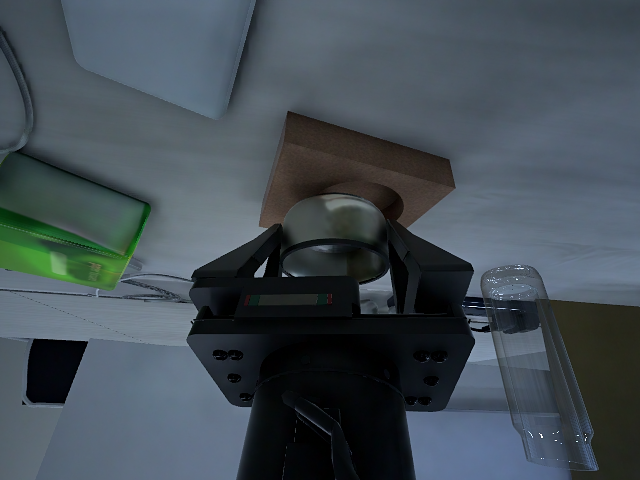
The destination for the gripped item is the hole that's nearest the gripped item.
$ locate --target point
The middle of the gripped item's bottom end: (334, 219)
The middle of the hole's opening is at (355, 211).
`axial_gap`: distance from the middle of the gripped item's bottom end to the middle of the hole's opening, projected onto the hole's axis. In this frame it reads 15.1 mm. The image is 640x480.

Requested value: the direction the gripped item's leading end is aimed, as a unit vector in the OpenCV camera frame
[0.04, -0.88, 0.48]
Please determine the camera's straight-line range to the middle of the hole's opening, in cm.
22.7 cm
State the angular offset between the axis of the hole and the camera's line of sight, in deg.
56.7
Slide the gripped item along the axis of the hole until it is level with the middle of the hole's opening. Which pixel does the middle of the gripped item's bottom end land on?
(334, 201)
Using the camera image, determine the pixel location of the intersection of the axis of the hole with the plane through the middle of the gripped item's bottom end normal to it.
(356, 228)
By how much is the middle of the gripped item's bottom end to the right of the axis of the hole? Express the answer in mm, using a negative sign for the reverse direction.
-16
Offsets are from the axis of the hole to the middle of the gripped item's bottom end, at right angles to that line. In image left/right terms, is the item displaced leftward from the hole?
Yes
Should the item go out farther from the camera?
Yes
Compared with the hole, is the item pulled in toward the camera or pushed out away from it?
Pulled in
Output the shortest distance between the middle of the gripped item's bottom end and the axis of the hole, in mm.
21
